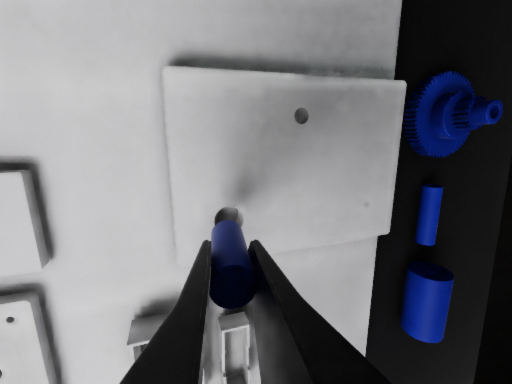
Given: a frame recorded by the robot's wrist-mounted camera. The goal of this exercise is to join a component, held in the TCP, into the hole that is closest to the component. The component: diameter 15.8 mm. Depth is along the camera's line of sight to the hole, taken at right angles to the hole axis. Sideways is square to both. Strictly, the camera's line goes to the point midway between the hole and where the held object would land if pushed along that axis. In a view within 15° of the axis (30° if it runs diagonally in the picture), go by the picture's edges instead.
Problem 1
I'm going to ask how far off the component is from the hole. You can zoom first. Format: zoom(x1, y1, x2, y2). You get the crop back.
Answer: zoom(170, 190, 310, 330)
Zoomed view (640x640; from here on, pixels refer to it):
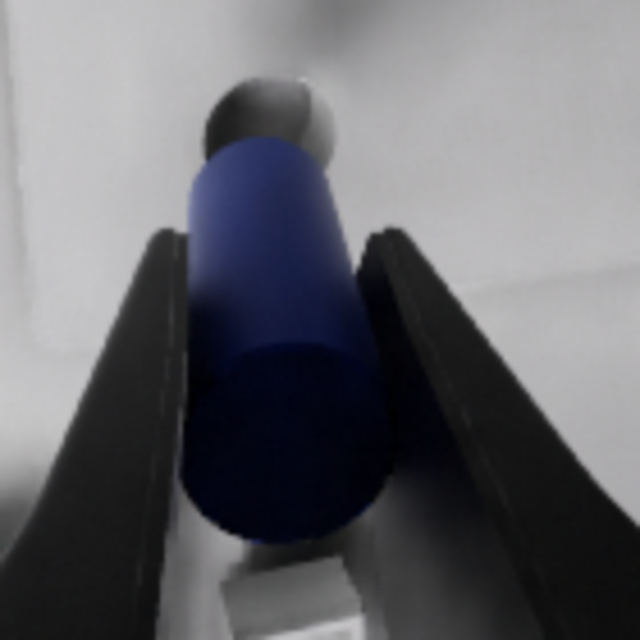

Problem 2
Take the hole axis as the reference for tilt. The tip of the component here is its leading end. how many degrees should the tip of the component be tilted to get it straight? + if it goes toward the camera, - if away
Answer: +5.8°

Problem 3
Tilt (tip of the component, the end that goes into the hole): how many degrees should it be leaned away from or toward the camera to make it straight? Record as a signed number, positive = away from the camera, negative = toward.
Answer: -5.8°

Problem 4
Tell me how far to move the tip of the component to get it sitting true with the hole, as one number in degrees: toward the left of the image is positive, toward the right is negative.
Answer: 7.3°

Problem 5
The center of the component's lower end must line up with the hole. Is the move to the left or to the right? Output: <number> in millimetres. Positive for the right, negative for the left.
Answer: 5.0

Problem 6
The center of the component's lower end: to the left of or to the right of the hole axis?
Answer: Left

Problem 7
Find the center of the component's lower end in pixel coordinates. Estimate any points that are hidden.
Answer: (260, 204)

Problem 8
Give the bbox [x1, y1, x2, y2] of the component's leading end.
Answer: [188, 135, 332, 271]

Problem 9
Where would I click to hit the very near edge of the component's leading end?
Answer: (225, 145)

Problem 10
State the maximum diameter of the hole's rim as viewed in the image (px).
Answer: 136 px

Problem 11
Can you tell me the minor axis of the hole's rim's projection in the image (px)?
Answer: 123 px

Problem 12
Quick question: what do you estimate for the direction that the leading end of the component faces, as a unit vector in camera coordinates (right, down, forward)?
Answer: [-0.15, -0.19, 0.97]

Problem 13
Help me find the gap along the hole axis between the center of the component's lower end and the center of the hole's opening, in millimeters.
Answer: 19.7 mm

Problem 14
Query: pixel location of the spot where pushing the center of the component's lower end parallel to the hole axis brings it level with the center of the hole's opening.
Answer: (229, 147)

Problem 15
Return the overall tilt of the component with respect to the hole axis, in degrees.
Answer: 9.4°
